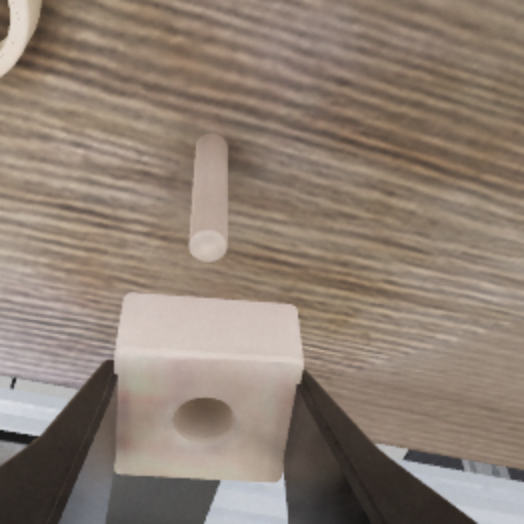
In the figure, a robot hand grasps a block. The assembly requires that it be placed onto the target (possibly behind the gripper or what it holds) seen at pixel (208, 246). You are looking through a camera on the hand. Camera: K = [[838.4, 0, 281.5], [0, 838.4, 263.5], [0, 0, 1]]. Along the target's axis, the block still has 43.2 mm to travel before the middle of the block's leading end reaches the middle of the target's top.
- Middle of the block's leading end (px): (205, 361)
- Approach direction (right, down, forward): [-0.05, -0.57, 0.82]
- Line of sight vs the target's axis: 33.6 degrees
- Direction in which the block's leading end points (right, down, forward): [-0.06, -0.56, 0.83]
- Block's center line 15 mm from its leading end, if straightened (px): (203, 421)
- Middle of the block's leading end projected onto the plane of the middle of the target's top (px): (210, 232)
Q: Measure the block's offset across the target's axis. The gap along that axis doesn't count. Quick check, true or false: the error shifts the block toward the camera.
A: True
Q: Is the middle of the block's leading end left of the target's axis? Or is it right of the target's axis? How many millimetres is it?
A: Right, 0.4 mm
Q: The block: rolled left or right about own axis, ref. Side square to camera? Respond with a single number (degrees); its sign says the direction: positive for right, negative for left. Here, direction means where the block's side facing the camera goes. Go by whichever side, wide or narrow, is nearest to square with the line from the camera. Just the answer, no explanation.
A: +3.5
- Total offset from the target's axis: 3.8 mm
